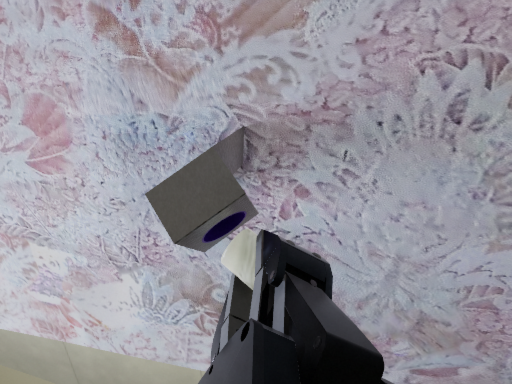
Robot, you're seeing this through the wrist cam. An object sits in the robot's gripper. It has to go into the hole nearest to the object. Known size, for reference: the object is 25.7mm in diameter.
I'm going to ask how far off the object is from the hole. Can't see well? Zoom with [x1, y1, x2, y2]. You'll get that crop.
[170, 180, 270, 280]
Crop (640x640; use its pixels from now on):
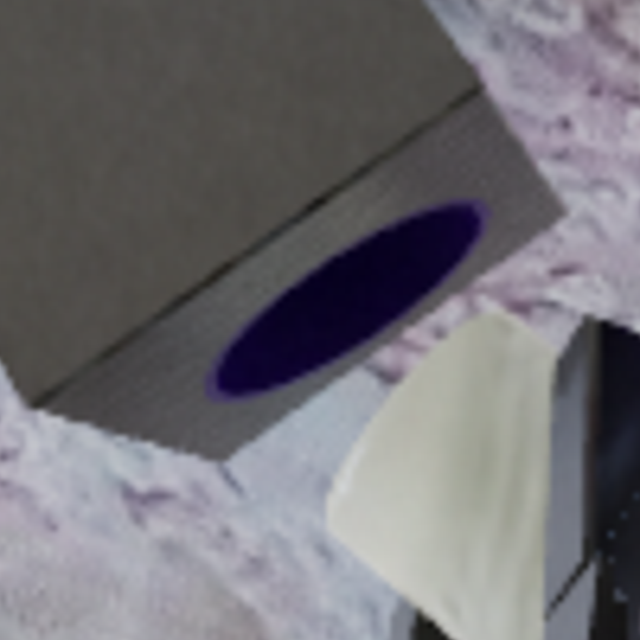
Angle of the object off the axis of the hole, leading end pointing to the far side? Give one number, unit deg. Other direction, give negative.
1
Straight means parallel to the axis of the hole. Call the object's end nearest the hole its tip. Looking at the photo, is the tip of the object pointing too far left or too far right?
It's pointing too far left.
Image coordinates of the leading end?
[412, 412]
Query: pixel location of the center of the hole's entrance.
[350, 302]
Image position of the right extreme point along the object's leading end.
[500, 306]
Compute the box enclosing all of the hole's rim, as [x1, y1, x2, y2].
[215, 206, 479, 395]
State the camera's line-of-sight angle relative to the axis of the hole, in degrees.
74 degrees
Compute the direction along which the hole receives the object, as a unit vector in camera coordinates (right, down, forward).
[-0.56, -0.77, 0.31]
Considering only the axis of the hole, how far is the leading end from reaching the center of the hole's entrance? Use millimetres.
11.7 mm
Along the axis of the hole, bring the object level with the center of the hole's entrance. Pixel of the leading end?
[345, 311]
